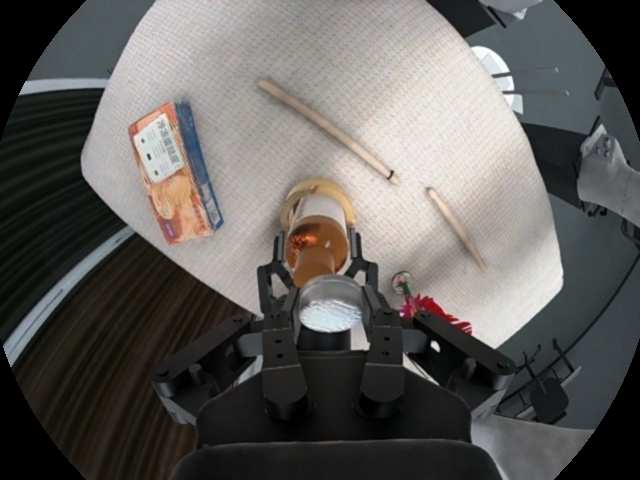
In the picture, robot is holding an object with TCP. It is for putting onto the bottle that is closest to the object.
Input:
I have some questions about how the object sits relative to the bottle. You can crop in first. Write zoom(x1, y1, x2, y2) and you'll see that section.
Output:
zoom(260, 210, 390, 340)
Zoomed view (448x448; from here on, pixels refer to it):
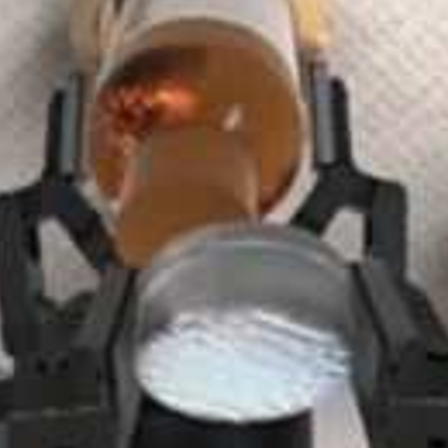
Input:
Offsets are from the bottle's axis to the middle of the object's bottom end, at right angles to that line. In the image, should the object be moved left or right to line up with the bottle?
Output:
Left
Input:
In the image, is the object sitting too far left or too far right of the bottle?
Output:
Right
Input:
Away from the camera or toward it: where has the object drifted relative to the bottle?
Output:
Toward it
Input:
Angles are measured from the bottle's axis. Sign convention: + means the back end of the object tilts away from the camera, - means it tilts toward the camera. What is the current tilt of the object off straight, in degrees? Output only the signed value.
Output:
+12
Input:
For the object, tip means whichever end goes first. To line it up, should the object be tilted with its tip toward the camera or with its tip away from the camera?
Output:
Tilt it 12° with its tip away from the camera.
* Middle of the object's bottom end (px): (244, 289)
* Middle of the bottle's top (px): (185, 238)
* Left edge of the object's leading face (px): (139, 288)
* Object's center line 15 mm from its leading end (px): (246, 355)
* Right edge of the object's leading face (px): (349, 288)
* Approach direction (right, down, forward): [0.01, -0.46, 0.89]
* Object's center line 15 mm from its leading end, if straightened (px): (247, 344)
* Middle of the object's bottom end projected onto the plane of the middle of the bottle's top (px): (239, 191)
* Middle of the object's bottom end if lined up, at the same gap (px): (180, 338)
